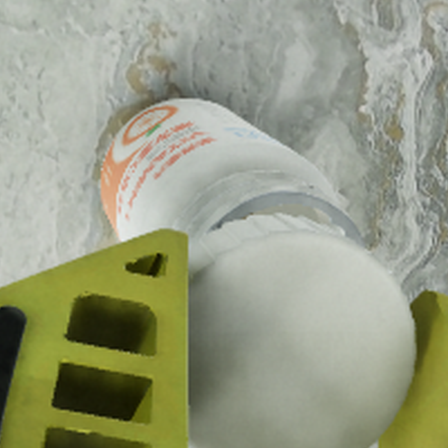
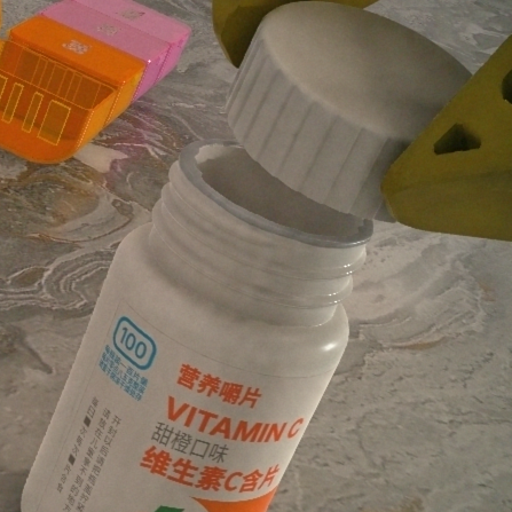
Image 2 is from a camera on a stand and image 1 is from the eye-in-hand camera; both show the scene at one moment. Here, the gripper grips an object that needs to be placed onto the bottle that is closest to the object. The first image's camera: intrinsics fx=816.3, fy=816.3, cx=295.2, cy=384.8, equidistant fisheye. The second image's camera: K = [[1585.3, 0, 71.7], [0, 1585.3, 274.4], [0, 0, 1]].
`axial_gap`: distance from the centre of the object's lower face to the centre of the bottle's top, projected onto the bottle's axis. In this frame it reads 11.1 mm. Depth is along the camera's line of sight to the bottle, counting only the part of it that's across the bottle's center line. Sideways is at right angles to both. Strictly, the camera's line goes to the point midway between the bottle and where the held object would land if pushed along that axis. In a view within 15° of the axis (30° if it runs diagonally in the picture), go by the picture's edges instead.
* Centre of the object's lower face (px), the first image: (270, 336)
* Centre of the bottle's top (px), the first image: (280, 287)
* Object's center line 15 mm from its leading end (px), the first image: (293, 363)
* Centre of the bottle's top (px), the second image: (278, 188)
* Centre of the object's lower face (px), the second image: (340, 143)
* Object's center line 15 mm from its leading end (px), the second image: (378, 69)
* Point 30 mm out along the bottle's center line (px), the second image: (348, 27)
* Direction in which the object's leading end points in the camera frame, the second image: [-0.30, 0.74, 0.60]
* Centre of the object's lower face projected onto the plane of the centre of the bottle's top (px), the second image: (315, 200)
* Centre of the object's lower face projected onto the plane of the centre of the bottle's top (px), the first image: (249, 309)
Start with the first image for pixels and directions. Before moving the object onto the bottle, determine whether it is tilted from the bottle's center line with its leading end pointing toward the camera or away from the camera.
Away
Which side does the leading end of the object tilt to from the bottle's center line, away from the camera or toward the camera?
Away
